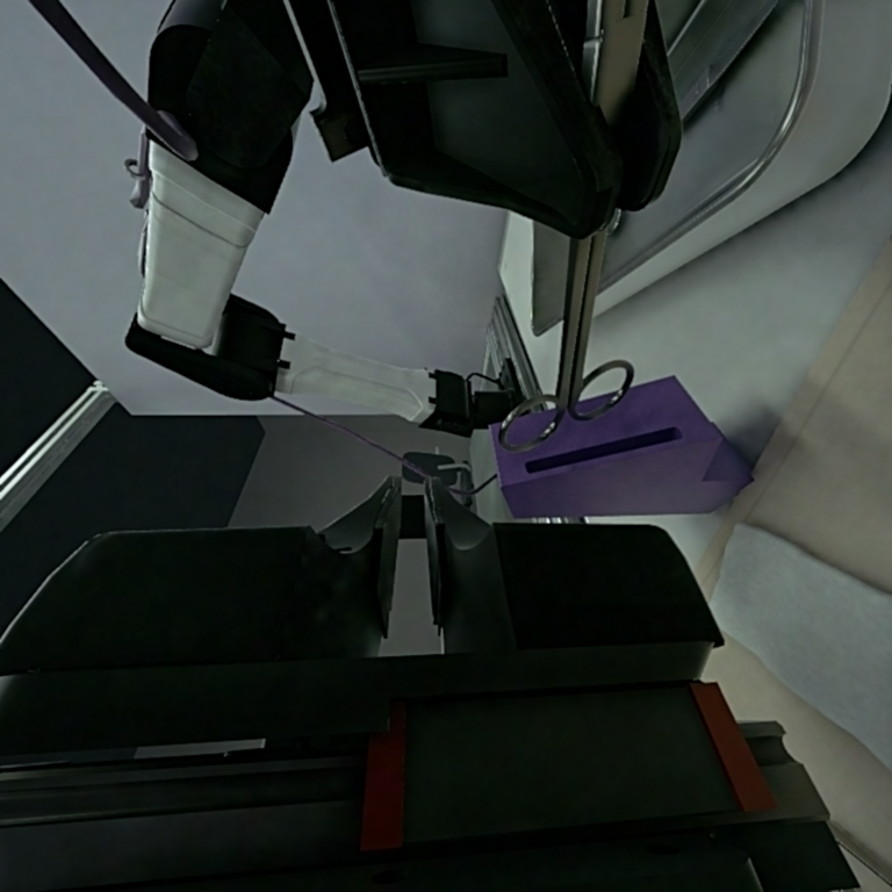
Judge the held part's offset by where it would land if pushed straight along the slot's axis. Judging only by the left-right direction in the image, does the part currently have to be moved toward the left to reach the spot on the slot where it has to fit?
No

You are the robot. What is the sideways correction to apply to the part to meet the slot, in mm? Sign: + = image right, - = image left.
+13.4 mm

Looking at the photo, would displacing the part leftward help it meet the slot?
No

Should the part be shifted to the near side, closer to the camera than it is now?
Yes

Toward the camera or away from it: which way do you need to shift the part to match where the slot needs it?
Toward

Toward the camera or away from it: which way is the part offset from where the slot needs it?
Away

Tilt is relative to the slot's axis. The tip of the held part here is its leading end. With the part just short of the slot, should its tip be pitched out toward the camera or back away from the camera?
Out toward the camera

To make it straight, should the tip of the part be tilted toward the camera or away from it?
The tip should be tilted 3° toward the camera.

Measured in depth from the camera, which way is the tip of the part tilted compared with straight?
Away from the camera

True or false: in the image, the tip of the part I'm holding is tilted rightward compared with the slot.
False

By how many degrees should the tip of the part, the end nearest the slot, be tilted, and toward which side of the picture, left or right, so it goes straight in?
7° to the right

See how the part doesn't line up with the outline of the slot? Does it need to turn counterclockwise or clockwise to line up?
clockwise

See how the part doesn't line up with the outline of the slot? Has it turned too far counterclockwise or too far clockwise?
counterclockwise

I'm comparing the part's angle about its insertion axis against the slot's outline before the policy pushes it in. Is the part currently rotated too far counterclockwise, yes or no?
Yes.
